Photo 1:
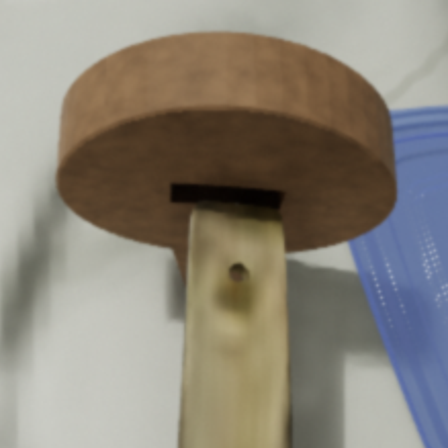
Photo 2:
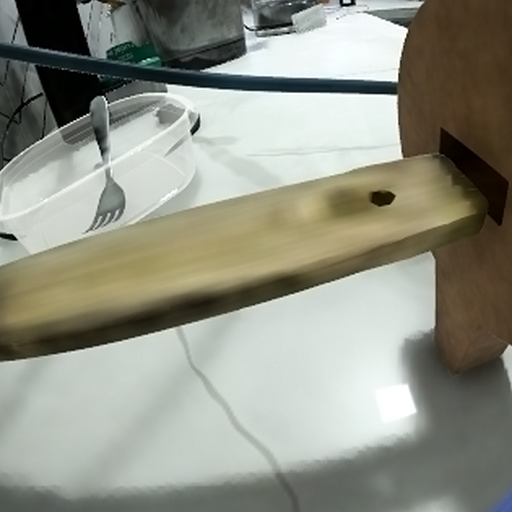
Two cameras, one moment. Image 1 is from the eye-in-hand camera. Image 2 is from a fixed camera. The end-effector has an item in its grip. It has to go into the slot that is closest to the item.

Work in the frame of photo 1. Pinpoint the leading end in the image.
(237, 207)

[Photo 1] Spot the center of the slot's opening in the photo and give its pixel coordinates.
(226, 196)

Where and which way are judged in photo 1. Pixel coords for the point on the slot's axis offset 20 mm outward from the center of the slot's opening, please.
(225, 268)

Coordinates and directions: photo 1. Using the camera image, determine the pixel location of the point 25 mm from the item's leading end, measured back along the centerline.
(233, 298)

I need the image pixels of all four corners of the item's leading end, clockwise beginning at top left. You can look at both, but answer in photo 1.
(197, 196), (280, 208), (274, 218), (193, 207)

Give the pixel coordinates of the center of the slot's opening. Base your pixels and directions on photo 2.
(468, 172)

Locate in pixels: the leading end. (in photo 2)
(466, 188)

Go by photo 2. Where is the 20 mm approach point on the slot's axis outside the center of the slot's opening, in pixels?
(383, 193)

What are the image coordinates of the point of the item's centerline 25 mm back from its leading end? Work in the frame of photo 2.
(353, 214)

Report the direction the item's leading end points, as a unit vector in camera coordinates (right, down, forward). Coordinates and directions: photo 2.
[0.96, -0.23, 0.13]

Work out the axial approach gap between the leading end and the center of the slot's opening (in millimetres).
2.1

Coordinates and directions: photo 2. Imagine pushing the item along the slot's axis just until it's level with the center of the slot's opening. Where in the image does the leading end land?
(474, 186)

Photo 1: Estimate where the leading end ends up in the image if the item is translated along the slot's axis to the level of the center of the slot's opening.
(237, 200)

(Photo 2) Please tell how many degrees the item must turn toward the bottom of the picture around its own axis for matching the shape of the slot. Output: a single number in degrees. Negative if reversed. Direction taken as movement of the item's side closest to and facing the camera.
-5

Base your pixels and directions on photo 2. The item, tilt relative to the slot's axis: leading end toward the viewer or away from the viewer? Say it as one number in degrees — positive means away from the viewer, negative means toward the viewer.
-1

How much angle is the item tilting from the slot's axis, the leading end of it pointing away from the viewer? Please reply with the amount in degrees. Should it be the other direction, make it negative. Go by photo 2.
-1

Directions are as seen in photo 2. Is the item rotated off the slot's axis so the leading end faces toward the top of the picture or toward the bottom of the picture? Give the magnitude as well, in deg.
1° down

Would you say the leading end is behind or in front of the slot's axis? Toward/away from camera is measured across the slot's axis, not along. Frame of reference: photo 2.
in front

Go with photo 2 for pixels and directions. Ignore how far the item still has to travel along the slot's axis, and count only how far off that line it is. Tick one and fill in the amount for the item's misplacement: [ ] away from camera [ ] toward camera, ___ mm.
Toward camera, 1.0 mm

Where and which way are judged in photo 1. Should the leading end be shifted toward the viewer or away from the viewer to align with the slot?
toward

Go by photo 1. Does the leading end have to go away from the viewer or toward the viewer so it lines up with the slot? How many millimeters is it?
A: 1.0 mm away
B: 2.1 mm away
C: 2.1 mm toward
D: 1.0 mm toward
C
